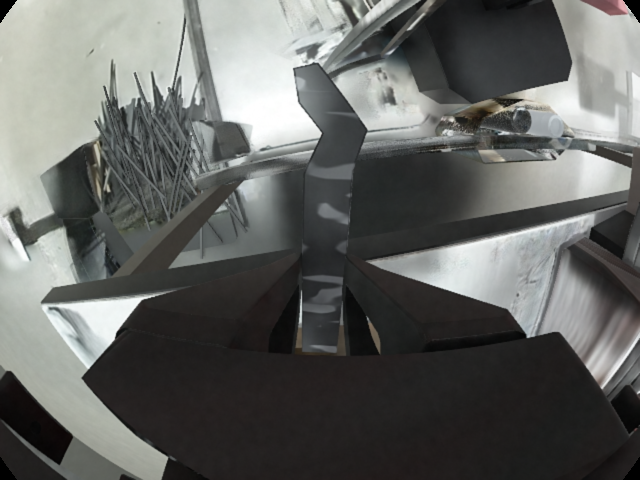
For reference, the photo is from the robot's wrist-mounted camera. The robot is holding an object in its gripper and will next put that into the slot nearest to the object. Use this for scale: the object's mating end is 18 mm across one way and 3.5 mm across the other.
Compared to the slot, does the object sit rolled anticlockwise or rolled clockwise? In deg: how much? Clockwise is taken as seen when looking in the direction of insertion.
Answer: clockwise, 3 degrees
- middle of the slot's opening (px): [311, 351]
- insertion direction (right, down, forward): [0.05, 0.89, 0.45]
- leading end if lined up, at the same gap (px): [311, 350]
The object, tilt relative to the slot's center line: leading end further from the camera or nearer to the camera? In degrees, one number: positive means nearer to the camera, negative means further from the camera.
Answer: -1
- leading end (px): [319, 350]
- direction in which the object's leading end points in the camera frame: [-0.03, 0.89, 0.45]
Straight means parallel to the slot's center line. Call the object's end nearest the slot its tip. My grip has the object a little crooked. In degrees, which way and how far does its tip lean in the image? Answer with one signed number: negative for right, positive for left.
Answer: 5°
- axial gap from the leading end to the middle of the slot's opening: 1 mm
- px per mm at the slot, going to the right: 1.9
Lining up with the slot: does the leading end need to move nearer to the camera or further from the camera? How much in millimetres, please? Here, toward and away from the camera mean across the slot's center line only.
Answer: further, 1 mm
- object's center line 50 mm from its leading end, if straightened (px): [313, 271]
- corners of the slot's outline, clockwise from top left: [292, 347], [330, 346], [331, 354], [291, 356]
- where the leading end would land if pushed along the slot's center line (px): [319, 351]
